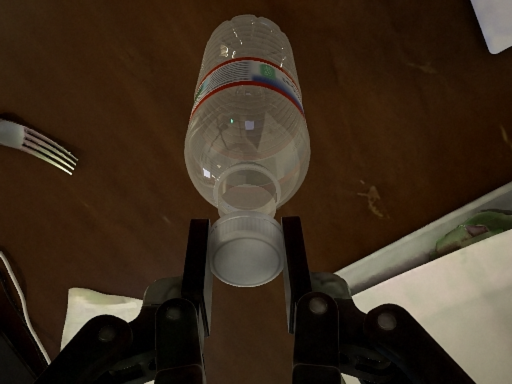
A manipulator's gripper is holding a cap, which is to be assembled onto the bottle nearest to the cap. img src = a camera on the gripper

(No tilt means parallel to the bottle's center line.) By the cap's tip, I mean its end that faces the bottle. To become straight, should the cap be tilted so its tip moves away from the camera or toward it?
It should be tilted so its tip moves away from the camera.
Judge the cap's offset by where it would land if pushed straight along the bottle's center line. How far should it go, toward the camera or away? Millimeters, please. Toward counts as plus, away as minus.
-4.0 mm
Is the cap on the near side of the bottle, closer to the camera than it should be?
Yes
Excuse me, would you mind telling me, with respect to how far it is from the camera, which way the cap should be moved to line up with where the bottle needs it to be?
Farther from the camera
